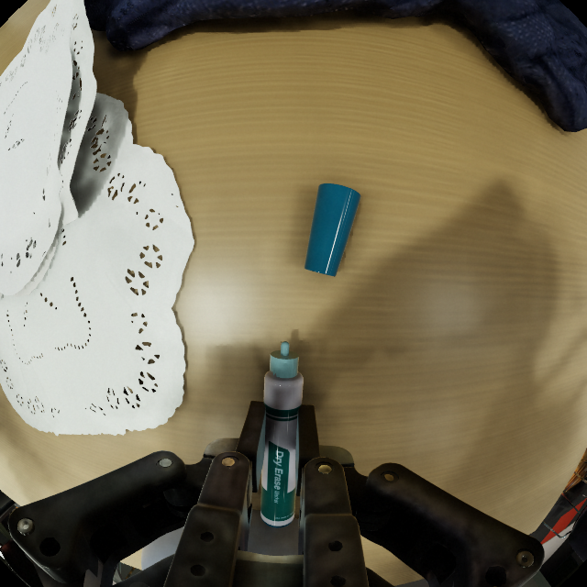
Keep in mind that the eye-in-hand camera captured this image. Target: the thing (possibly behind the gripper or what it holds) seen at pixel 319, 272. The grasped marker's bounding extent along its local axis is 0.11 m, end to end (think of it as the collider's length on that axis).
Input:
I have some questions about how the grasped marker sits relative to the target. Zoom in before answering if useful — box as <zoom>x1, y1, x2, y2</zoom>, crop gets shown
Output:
<zoom>180, 240, 430, 490</zoom>
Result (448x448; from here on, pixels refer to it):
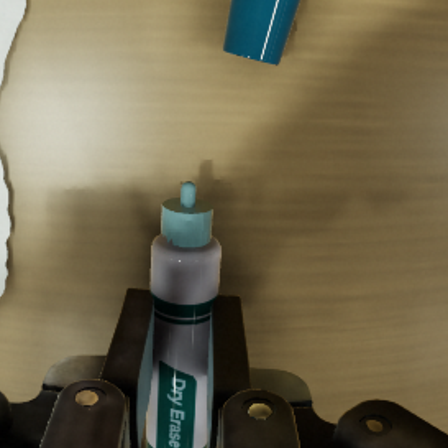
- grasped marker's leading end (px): (189, 181)
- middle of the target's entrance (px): (250, 58)
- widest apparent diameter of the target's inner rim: 52 px
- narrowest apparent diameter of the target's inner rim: 1 px
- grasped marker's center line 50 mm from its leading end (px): (180, 361)
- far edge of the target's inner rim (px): (249, 57)
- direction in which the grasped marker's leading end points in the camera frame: [0.06, -0.99, -0.10]
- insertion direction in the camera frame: [0.24, -0.96, -0.12]
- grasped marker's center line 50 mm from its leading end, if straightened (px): (144, 354)
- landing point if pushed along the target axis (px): (221, 51)
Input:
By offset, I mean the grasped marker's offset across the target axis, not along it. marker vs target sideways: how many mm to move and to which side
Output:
6.5 mm, right
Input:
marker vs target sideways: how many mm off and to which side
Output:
6.5 mm, left
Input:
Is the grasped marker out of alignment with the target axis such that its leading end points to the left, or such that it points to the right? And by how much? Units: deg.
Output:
left, 11°
